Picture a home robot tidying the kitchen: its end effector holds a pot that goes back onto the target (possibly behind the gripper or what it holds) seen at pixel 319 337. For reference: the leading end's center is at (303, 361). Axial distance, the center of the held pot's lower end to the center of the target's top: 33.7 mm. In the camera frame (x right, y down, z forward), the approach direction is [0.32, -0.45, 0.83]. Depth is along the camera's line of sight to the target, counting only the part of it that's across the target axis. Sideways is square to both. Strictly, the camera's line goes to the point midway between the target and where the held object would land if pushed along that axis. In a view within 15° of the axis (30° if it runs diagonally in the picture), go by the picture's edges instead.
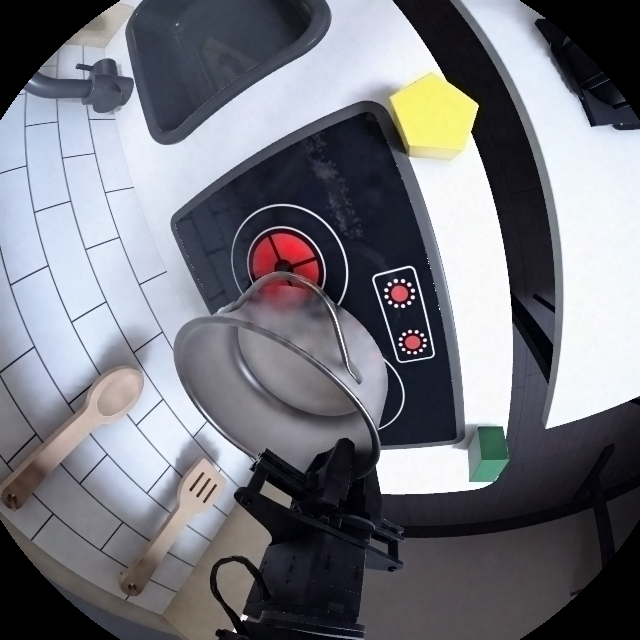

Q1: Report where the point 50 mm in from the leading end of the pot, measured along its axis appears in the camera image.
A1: (262, 419)
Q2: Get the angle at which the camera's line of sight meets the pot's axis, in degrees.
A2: 48 degrees
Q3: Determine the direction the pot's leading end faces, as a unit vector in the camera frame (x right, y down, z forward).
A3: [0.38, -0.49, 0.78]
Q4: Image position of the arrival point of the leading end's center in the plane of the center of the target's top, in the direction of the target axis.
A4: (320, 334)
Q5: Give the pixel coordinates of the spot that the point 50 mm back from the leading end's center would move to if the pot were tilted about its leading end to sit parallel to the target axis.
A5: (266, 417)
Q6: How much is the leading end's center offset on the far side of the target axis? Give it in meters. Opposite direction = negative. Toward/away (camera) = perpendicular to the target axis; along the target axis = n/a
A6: -0.0027
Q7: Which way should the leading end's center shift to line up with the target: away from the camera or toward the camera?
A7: Away
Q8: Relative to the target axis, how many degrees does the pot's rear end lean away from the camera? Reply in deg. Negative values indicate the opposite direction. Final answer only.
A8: 5
